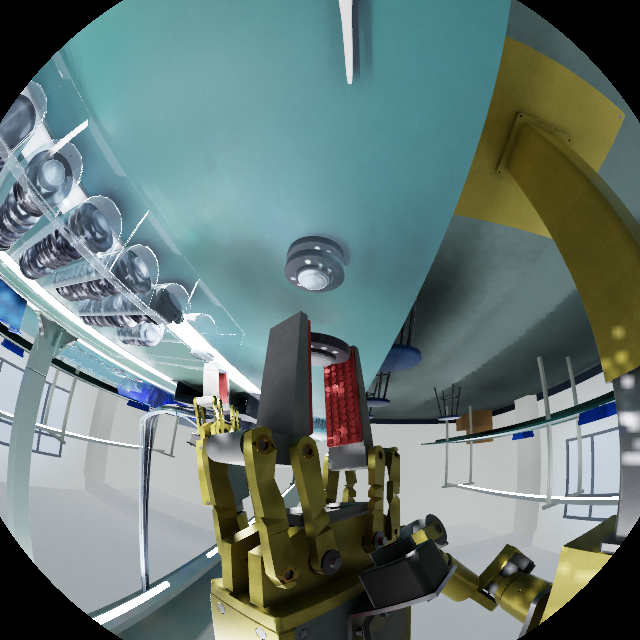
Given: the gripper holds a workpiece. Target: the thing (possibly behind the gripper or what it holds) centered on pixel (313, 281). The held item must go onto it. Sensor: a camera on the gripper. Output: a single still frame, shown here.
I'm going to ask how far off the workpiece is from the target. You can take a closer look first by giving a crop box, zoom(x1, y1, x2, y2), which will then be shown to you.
zoom(260, 240, 390, 370)
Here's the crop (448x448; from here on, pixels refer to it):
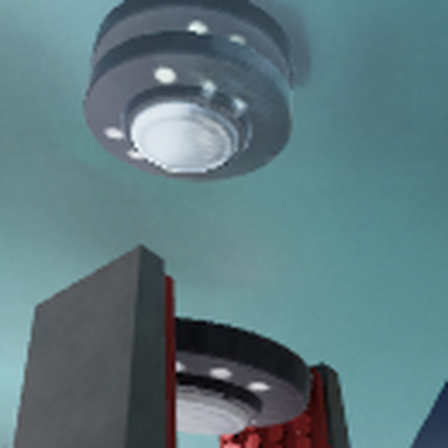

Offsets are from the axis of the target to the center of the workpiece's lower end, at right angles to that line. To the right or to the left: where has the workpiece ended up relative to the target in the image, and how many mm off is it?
To the right, 6.7 mm

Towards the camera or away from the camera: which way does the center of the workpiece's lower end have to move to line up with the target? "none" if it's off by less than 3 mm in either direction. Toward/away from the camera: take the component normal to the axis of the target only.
towards

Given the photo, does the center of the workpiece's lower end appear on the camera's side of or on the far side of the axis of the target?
far side

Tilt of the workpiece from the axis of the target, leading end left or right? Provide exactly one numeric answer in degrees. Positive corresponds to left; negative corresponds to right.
-3.3

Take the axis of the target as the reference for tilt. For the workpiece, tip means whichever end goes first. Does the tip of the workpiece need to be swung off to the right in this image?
No.

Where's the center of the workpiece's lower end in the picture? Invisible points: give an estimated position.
[199, 361]

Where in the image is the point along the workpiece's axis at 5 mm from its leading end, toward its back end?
[194, 391]

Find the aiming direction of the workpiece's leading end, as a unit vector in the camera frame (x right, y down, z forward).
[0.15, -0.89, 0.42]

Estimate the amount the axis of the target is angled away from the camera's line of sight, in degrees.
53.9 degrees

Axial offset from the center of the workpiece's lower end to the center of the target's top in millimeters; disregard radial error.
34.6 mm

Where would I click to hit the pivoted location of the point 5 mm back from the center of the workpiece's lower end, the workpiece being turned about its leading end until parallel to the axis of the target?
[196, 390]

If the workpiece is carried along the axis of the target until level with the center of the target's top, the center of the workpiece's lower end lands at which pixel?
[218, 182]

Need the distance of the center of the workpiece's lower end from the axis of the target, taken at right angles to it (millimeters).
12.3 mm
